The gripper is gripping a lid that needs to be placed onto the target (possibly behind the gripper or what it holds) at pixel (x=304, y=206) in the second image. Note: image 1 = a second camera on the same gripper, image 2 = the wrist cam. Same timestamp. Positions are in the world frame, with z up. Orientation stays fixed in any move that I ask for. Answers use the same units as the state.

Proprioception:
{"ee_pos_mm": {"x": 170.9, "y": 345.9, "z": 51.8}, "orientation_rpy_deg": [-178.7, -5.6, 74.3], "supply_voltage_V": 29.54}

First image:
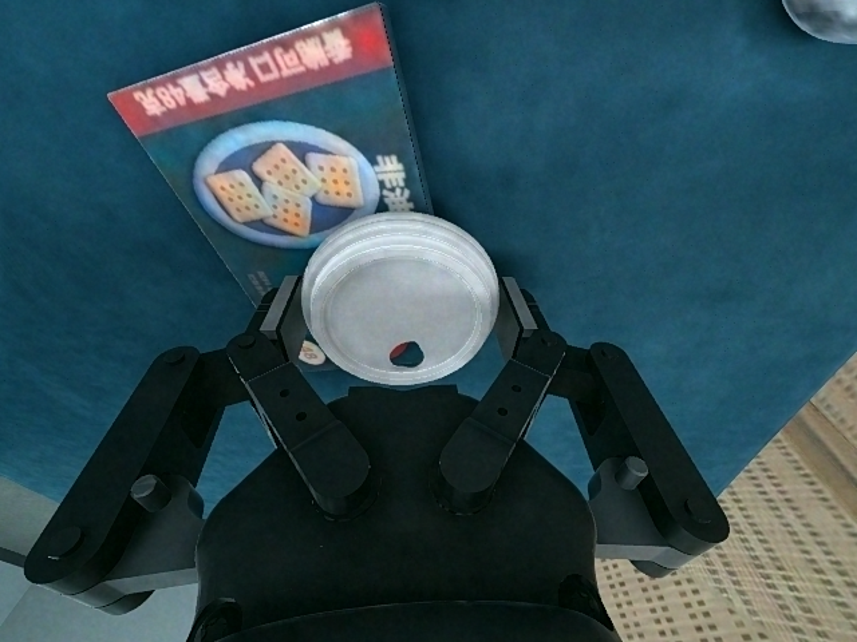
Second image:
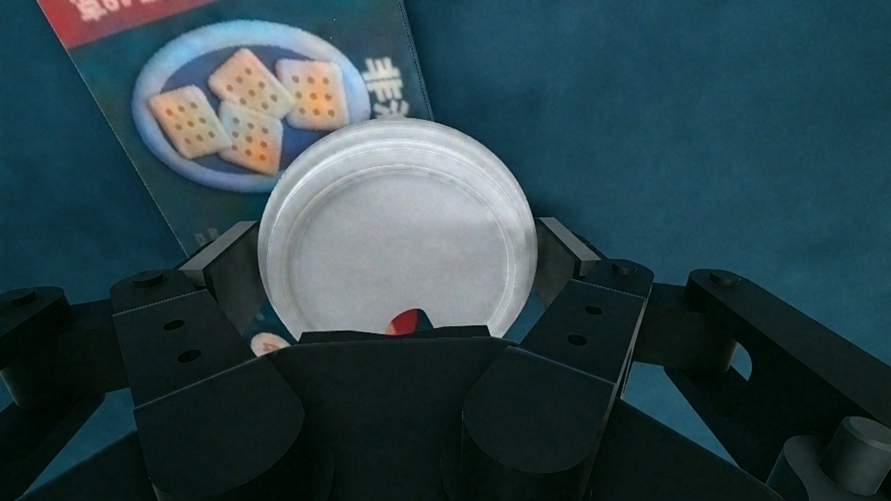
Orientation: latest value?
[-178.7, -5.6, 74.3]
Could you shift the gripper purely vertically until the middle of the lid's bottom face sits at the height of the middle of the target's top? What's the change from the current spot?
{"x": 0.0, "y": 0.0, "z": -13.9}
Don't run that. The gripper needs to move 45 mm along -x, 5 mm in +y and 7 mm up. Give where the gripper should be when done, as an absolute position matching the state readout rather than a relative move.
{"x": 125.9, "y": 350.9, "z": 58.8}
